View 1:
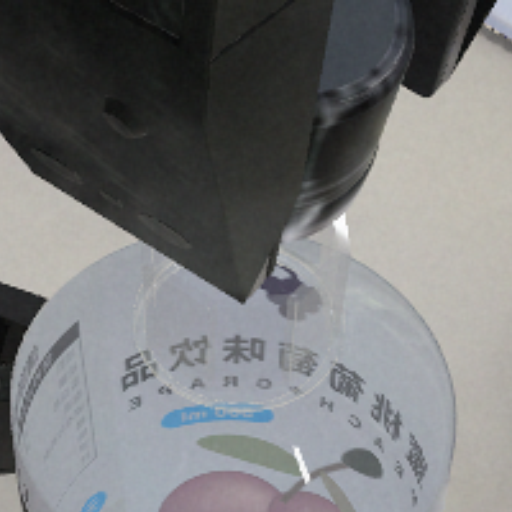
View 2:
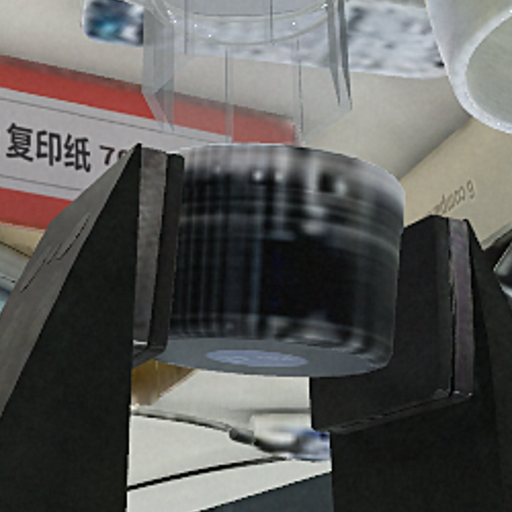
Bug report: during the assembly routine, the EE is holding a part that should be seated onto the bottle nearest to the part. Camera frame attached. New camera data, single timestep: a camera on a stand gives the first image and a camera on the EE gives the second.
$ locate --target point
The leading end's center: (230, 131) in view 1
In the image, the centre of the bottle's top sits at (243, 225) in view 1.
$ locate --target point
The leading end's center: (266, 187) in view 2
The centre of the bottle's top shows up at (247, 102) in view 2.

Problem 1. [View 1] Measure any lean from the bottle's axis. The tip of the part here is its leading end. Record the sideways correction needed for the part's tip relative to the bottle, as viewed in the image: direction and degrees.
Right, 10°
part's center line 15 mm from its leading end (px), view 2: (259, 312)
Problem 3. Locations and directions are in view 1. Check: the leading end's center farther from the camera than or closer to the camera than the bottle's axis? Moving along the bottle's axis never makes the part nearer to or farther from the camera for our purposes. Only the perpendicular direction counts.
farther
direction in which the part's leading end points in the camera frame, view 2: [0.08, -0.96, 0.29]
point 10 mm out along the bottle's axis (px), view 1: (245, 163)
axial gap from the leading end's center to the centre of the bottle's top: 12.9 mm
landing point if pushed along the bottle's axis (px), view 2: (263, 94)
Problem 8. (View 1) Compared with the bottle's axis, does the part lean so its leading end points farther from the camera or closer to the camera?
farther
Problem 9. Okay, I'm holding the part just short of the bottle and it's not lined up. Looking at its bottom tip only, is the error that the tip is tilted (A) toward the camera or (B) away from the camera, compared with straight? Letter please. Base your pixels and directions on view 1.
B
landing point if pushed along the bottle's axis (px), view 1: (229, 212)
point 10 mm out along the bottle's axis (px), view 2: (249, 173)
